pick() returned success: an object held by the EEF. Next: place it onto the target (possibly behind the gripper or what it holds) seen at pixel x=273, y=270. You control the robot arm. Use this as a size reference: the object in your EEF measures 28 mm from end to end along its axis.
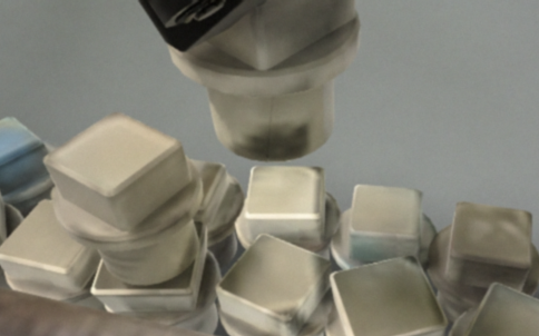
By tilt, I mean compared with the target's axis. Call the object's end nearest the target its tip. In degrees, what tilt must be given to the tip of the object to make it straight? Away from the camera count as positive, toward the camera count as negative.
-2°
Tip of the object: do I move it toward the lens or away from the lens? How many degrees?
Toward the lens, 2°
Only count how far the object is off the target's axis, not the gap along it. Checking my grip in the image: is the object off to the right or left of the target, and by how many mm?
Right, 3.9 mm
